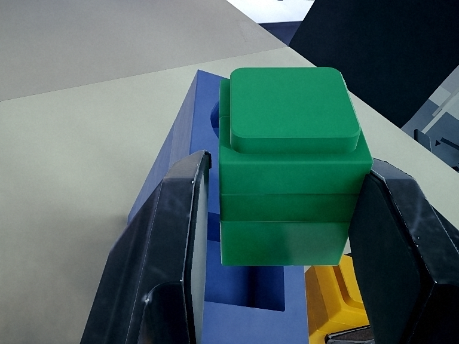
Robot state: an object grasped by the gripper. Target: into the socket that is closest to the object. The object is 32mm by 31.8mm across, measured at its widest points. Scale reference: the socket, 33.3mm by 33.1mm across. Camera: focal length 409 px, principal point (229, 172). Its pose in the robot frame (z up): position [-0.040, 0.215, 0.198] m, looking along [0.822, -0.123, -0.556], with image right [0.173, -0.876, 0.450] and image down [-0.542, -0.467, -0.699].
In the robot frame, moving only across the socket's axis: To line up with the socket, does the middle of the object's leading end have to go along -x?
No
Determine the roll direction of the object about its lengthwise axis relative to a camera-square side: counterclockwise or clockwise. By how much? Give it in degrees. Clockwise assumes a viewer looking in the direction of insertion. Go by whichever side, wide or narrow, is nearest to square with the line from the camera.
Counterclockwise, 10°
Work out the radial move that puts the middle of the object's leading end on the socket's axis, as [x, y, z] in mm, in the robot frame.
[0.8, -4.4, 0.3]
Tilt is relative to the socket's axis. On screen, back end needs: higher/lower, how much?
Lower, 14°
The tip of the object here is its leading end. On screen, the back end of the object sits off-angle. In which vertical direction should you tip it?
Down
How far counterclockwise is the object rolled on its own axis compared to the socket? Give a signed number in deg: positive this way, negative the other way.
-1
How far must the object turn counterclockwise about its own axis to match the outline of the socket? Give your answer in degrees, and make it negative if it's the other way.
1
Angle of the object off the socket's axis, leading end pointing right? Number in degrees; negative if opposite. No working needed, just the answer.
21
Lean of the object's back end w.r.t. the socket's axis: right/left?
Left
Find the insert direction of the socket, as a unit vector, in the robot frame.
[0.33, 0.00, -0.94]
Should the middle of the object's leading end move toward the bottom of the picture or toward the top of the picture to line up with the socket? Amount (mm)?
Down, 0.7 mm
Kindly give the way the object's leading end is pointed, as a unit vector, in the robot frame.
[0.20, -0.42, -0.88]
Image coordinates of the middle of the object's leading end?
(275, 219)
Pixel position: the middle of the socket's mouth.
(243, 260)
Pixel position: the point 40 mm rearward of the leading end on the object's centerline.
(289, 109)
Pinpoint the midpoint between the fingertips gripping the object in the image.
(282, 155)
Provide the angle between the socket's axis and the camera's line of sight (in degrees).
30°
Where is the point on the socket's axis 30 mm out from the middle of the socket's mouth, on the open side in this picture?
(281, 229)
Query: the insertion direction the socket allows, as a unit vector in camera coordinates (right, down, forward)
[-0.37, 0.48, 0.80]
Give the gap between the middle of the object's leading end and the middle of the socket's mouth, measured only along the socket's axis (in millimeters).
34.8 mm
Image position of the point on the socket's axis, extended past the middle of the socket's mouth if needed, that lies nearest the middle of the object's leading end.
(289, 224)
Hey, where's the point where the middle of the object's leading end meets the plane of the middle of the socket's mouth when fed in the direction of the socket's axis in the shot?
(231, 256)
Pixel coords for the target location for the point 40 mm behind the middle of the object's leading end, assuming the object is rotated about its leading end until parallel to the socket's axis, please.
(359, 148)
